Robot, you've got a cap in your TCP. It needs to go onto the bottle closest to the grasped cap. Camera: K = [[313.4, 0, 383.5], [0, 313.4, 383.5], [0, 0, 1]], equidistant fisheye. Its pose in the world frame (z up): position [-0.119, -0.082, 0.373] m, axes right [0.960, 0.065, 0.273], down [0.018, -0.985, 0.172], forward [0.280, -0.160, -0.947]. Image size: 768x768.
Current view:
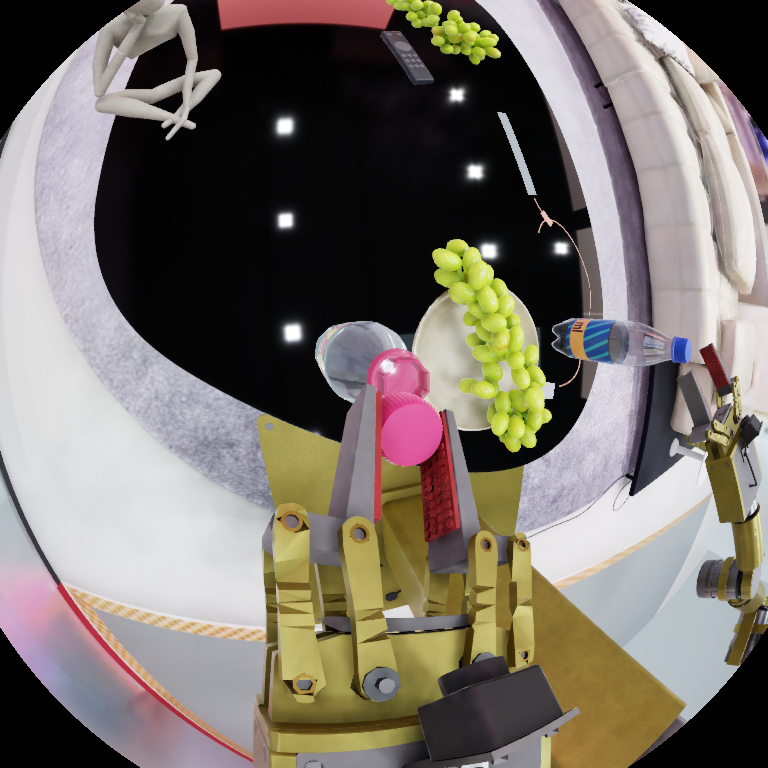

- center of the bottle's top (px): [407, 384]
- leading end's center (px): [400, 424]
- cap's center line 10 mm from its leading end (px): [407, 431]
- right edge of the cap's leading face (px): [430, 421]
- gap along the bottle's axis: 9.0 mm
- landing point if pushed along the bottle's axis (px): [394, 418]
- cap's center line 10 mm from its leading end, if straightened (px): [407, 431]
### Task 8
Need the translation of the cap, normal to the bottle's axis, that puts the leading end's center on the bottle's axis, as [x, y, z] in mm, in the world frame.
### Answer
[5.4, 17.1, 0.0]
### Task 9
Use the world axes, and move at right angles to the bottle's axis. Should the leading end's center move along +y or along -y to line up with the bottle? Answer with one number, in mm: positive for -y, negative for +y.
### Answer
-17.1
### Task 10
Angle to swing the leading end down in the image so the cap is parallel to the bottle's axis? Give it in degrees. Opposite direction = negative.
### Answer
+0.4
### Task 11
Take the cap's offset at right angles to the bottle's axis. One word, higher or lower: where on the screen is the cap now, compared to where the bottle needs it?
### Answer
lower
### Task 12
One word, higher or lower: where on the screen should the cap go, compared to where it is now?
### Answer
higher
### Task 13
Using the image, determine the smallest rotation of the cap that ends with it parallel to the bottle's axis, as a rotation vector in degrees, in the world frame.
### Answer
[0, 0, 0]
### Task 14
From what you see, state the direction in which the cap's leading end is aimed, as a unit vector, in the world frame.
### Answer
[0.00, 0.01, -1.00]
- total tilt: 0.4°
